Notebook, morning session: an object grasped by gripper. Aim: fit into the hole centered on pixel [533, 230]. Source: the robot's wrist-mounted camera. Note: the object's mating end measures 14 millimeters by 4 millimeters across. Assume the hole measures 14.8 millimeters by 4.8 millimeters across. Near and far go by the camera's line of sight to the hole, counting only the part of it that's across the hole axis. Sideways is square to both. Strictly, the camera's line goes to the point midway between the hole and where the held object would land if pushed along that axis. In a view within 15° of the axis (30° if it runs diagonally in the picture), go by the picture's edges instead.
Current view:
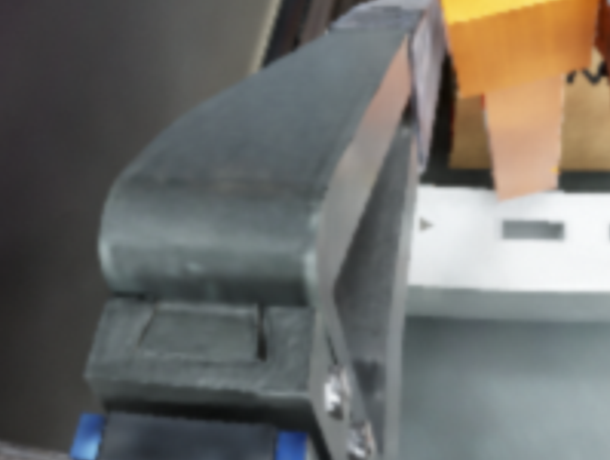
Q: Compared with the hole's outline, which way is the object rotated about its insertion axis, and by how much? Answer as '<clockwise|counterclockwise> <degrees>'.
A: counterclockwise 16
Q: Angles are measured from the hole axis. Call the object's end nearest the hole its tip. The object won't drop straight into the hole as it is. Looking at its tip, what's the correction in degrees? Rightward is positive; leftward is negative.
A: -6°
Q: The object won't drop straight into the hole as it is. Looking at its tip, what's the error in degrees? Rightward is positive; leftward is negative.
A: +6°
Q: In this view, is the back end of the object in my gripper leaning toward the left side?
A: Yes
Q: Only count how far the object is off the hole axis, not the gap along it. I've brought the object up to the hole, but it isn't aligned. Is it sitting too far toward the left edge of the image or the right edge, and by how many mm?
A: The left edge, 5.4 mm
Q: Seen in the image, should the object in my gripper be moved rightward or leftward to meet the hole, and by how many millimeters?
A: Rightward, 5.4 mm
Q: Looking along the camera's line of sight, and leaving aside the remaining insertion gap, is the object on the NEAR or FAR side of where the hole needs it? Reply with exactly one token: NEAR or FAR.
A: FAR
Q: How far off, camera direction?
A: 8.0 mm too far from the camera.
